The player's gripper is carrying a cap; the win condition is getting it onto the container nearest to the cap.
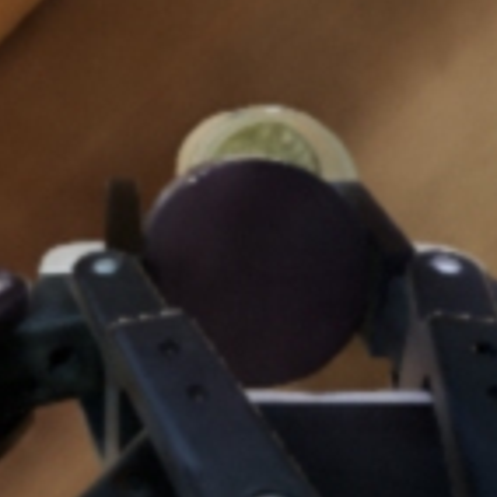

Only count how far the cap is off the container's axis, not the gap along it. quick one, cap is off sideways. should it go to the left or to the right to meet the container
to the right
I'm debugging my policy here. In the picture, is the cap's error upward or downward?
Downward
